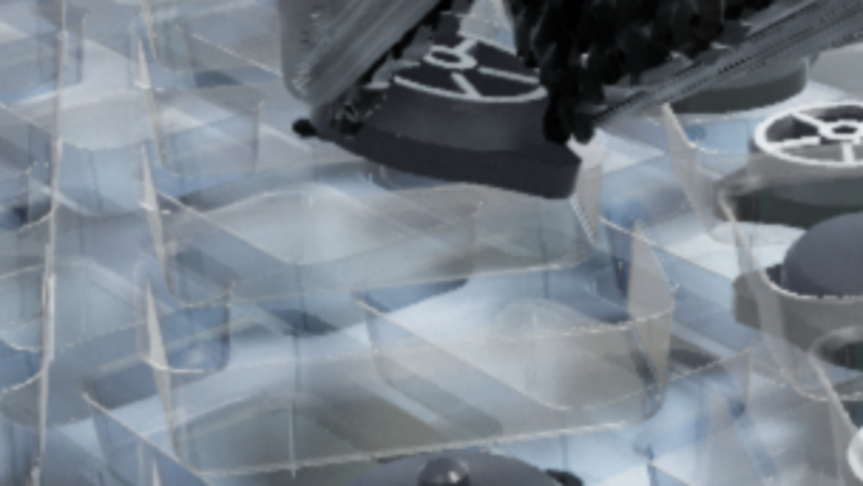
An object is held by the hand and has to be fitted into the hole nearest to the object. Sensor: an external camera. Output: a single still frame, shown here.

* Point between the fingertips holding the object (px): (421, 58)
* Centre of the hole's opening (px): (403, 276)
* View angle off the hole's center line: 66.9°

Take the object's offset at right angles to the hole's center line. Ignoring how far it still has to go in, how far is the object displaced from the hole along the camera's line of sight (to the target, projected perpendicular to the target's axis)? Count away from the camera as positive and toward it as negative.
-4.2 mm

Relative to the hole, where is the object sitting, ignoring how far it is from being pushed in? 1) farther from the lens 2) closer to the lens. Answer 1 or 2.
2
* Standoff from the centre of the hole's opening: 13.6 mm
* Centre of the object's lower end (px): (427, 135)
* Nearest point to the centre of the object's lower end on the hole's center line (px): (391, 120)

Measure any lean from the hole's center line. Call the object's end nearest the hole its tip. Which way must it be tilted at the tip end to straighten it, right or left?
right

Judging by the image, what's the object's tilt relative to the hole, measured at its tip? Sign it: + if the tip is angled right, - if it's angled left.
-16.2°
